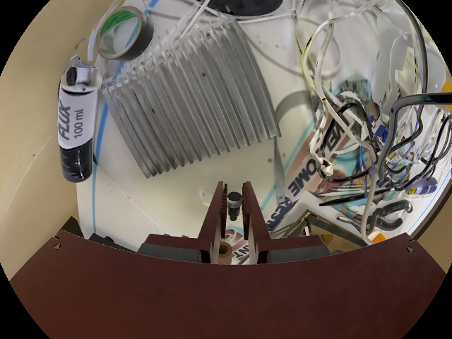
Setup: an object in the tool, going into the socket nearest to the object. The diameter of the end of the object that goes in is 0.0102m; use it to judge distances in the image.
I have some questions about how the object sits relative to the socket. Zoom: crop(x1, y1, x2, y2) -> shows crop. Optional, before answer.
crop(180, 160, 280, 260)
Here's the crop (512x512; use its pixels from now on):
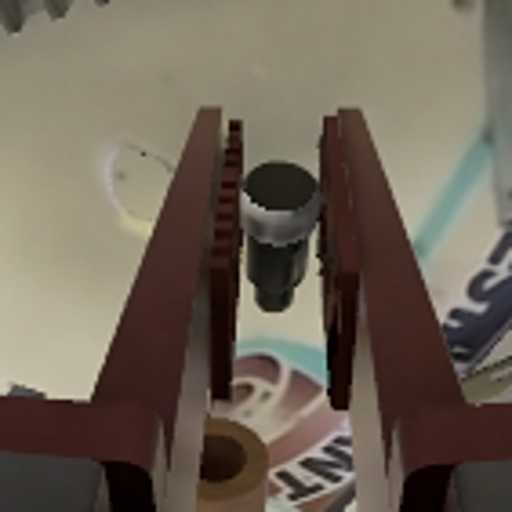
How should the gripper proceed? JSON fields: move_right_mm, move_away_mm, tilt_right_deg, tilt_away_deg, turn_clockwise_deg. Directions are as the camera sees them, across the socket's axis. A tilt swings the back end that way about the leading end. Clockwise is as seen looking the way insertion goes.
{"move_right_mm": -10.1, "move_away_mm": -4.1, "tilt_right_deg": 0, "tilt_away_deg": 10, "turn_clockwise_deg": 0}
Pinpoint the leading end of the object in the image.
(273, 297)
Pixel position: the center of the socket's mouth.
(215, 457)
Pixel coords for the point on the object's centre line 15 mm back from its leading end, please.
(277, 241)
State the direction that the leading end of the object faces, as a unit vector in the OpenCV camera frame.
[0.00, 0.80, 0.60]
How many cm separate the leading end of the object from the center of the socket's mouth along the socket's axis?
4.1 cm
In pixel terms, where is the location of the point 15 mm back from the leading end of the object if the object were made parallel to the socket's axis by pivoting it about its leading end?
(277, 230)
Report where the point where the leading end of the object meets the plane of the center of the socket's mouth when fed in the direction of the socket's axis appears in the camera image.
(266, 443)
